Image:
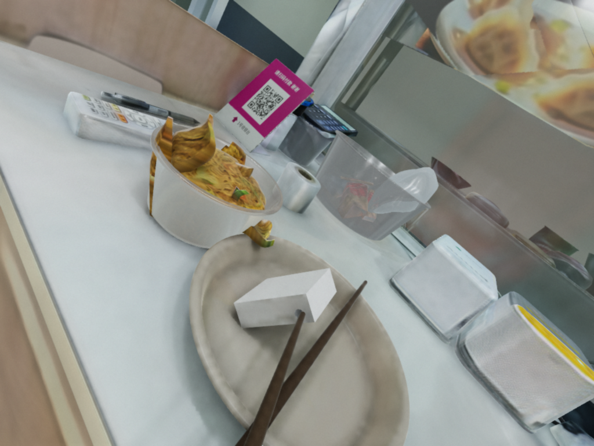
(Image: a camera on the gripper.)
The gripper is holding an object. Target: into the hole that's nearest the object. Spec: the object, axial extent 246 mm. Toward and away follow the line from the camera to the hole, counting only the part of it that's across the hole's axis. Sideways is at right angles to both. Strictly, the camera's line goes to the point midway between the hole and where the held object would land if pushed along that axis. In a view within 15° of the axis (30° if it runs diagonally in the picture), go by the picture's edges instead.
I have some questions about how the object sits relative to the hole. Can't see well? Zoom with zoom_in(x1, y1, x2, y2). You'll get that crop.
zoom_in(250, 260, 350, 360)
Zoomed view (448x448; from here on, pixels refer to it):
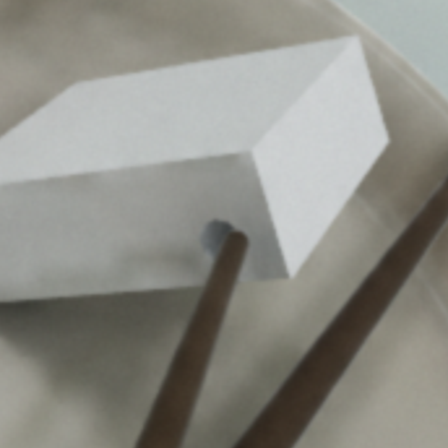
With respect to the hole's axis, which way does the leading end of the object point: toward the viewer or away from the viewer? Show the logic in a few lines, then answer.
Leading end at (238, 237)
30 mm back along its center line: (192, 358)
If it were straight, that would be at (145, 350)
The difference has a component of 23.0 px toward the viewer
At about 6.27 px/mm, that's 23.0 / 6.27 = 3.7 mm
Its rear end leans asin(3.7 / 30) = 7° that way, so its leading end points away from the viewer
Answer: away
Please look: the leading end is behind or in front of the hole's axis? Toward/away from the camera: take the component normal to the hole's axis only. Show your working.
Leading end at (238, 237), hole at (221, 241)
Gap along the axis ≈ 1.6 mm
Pushed straight in, it lands at (242, 232)
Its miss has a component of 21.4 px toward the viewer
Scale that way ≈ 5.56 px/mm
Offset = 21.4 / 5.56 = 3.8 mm
Answer: in front
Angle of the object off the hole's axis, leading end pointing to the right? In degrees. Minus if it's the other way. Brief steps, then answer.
Leading end at (238, 237)
30 mm back along its center line: (192, 358)
If it were straight, that would be at (145, 350)
The difference has a component of 41.4 px to the right
At about 8.25 px/mm, that's 41.4 / 8.25 = 5.0 mm
Its rear end leans asin(5.0 / 30) = 10° that way, so its leading end points to the left
Answer: -10
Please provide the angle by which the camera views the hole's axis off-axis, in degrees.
37°
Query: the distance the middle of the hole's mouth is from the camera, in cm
20.3 cm
